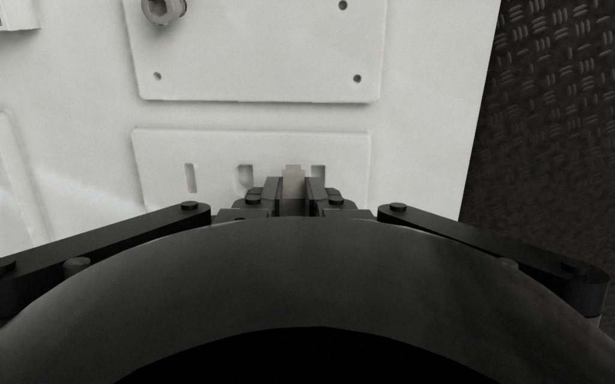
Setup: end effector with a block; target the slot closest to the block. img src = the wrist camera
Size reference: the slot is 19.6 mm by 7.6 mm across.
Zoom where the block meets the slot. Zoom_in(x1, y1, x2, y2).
zoom_in(230, 130, 350, 250)
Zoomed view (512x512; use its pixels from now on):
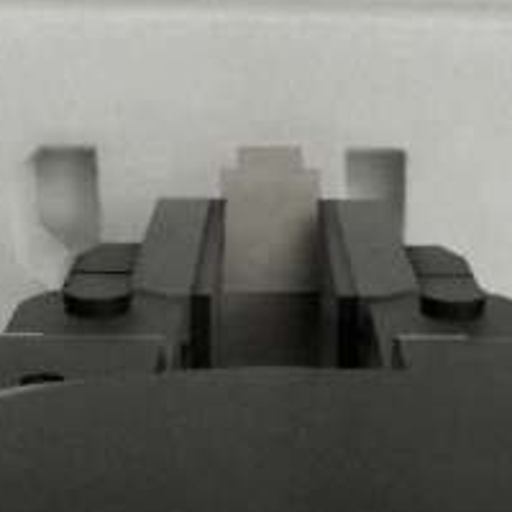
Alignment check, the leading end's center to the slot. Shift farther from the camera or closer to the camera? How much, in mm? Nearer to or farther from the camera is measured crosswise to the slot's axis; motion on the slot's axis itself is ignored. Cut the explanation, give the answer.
farther, 5 mm
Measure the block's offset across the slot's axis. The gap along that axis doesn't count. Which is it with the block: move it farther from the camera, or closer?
Move it farther from the camera, 5 mm.
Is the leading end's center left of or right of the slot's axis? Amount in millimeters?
left, 11 mm
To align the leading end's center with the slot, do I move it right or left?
right
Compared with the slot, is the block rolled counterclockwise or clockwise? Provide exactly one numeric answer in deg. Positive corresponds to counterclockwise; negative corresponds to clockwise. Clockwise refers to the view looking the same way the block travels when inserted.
-0.6
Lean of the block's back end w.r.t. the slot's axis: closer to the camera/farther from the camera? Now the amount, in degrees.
closer, 1.3 degrees
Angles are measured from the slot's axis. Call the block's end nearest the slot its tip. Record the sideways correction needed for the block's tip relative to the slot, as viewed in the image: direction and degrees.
Right, 5.6°
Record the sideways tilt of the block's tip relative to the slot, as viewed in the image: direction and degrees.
Left, 5.6°
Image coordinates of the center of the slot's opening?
[372, 226]
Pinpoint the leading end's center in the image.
[270, 226]
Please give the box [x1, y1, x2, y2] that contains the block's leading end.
[237, 146, 302, 303]
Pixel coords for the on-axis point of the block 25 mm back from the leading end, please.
[272, 335]
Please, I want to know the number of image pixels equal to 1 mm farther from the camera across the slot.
7.8
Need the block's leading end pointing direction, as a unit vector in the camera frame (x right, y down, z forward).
[-0.04, -0.43, 0.90]
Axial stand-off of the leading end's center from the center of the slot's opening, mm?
16 mm
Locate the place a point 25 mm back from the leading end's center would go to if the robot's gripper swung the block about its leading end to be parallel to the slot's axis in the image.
[245, 337]
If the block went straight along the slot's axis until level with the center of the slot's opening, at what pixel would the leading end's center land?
[282, 170]
